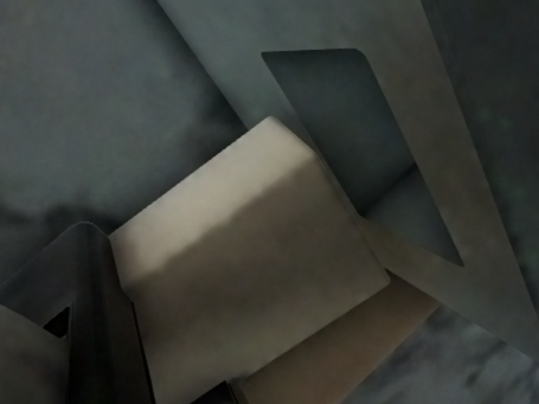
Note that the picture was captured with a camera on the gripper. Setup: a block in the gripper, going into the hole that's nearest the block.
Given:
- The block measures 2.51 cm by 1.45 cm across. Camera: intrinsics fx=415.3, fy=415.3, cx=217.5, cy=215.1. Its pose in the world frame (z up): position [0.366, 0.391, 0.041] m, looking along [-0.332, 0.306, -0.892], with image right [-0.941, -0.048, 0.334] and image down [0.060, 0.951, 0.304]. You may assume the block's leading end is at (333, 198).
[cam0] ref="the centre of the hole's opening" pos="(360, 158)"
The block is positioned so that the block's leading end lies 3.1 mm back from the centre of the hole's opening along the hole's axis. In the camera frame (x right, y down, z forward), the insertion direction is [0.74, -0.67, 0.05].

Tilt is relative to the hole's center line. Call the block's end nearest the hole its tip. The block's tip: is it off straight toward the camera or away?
Toward, by 9.3°.

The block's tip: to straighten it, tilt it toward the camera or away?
Away, by 9.3°.

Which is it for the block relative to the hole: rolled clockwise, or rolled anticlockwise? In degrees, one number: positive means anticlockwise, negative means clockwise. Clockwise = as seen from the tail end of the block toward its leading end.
-3.2

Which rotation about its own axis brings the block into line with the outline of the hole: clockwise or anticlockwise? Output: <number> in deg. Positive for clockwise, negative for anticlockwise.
-3.2

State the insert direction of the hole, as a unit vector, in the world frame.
[-0.75, -0.66, 0.00]

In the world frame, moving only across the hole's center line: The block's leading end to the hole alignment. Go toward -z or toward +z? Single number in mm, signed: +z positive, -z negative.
6.3

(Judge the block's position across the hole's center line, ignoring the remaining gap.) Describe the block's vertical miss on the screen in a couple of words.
Too far down

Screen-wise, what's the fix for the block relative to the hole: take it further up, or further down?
Take it further up on the screen.

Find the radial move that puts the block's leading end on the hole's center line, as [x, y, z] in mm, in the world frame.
[4.1, -4.7, 6.3]

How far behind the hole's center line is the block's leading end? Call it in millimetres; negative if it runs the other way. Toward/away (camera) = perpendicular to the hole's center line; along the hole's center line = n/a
8.7

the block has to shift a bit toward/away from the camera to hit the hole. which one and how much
toward, 8.7 mm

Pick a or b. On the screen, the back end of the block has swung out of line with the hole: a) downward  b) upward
b

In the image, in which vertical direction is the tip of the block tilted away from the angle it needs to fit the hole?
Down
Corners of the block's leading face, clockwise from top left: (271, 111), (316, 150), (394, 284), (344, 229)
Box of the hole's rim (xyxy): [258, 47, 466, 270]
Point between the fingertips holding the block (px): (109, 331)
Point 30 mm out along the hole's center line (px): (167, 335)
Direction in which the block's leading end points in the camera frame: [0.80, -0.58, -0.13]
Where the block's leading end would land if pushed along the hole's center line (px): (350, 183)
